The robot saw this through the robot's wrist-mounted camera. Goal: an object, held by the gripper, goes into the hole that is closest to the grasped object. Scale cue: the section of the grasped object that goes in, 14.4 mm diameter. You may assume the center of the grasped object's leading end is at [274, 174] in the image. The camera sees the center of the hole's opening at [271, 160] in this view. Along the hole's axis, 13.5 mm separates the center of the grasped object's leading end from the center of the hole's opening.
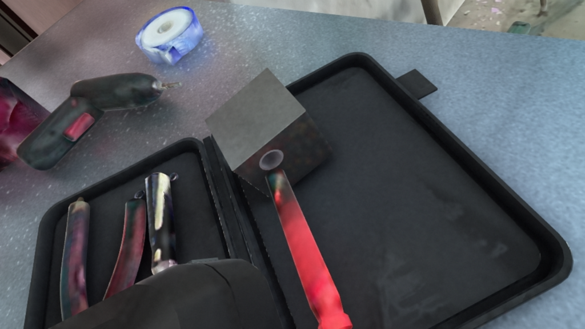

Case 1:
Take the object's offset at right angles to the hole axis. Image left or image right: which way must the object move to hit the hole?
Image right

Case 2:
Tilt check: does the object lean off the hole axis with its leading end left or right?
right

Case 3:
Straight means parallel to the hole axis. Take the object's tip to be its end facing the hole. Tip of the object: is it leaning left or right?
Right.
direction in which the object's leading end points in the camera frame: [-0.33, -0.73, 0.60]
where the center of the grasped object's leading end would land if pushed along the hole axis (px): [266, 161]
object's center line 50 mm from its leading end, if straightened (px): [313, 234]
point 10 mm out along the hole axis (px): [278, 169]

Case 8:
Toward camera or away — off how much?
1.7 mm toward the camera.

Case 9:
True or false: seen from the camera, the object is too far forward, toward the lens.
True
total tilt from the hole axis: 9°
